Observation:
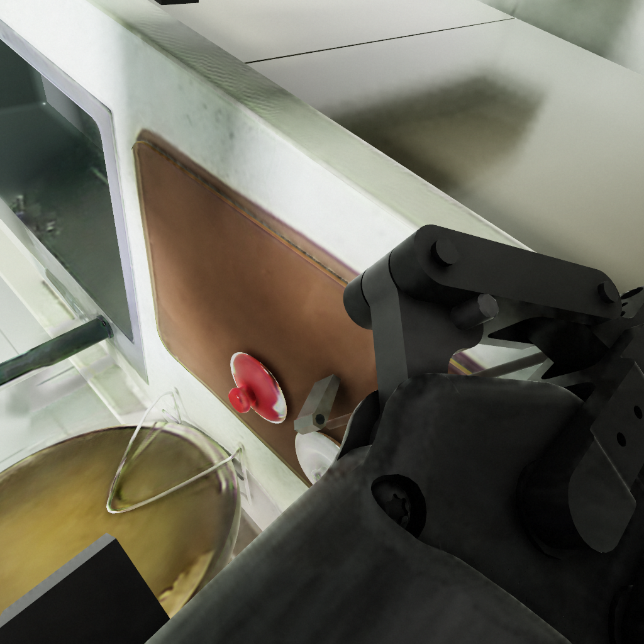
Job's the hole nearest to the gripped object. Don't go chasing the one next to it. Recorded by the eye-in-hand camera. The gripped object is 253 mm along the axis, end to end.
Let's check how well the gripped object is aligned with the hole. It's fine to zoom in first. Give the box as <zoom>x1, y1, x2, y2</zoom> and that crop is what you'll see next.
<zoom>280, 370, 380, 470</zoom>
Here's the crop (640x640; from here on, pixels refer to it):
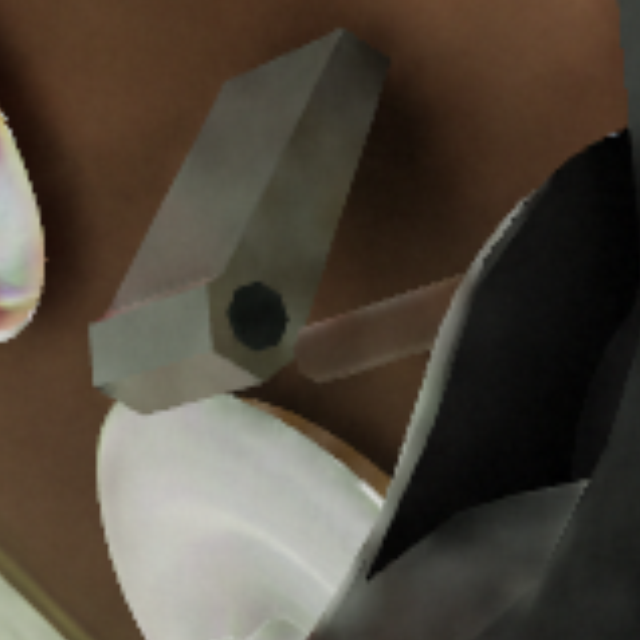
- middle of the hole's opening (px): (257, 316)
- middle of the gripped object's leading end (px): (310, 355)
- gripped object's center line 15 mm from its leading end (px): (381, 333)
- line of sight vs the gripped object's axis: 31 degrees
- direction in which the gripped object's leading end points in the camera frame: [-0.48, 0.34, 0.81]
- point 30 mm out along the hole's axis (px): (396, 272)
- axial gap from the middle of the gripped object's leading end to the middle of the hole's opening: 17 mm
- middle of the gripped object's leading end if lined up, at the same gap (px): (332, 292)
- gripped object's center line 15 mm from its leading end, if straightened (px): (382, 334)
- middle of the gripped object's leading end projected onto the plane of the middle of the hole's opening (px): (235, 377)
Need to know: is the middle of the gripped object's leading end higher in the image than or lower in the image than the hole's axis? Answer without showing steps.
lower
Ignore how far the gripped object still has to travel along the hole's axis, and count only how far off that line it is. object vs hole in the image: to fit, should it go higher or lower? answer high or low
high
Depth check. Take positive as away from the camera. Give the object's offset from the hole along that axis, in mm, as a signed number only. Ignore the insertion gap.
-5
